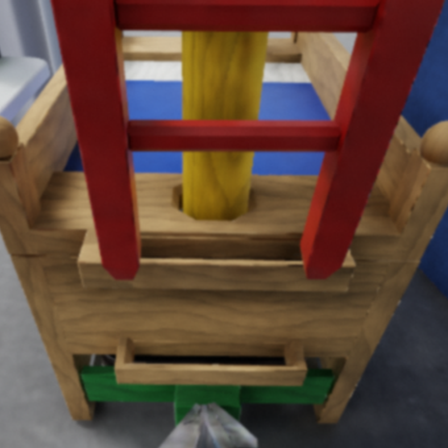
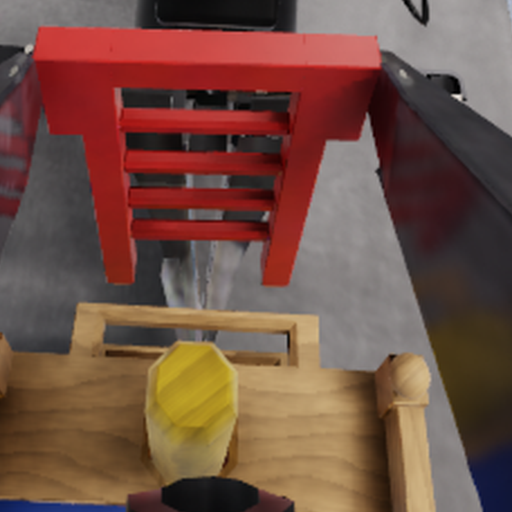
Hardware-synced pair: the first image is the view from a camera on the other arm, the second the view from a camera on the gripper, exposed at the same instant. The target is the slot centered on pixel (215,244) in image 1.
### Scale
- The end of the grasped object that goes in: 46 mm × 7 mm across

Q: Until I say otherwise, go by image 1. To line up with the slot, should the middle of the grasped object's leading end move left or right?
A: left
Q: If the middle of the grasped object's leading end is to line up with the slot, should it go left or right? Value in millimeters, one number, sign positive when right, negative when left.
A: -1
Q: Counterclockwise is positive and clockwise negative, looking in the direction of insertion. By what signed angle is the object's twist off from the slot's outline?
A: +2°
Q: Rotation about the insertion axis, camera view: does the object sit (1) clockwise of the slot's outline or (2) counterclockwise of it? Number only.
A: 2
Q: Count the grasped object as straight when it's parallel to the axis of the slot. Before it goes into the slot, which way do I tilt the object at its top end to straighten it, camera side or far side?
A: Far side
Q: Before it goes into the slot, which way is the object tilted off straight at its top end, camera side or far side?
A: Camera side
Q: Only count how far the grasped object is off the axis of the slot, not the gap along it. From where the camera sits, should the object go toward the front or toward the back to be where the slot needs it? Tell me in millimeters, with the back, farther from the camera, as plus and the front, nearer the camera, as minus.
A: +14 mm
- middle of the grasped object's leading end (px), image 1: [220, 273]
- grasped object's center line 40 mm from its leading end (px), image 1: [240, 55]
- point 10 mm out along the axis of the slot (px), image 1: [218, 206]
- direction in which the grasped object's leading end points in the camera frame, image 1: [-0.01, 0.65, 0.76]
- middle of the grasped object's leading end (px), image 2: [197, 277]
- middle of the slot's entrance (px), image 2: [196, 338]
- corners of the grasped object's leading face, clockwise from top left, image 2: [114, 267], [281, 270], [282, 288], [112, 286]
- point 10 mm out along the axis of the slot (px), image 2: [196, 327]
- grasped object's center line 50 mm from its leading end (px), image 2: [202, 188]
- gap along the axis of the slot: 3 mm
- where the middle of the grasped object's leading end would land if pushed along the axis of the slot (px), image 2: [197, 281]
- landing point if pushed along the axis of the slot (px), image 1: [219, 284]
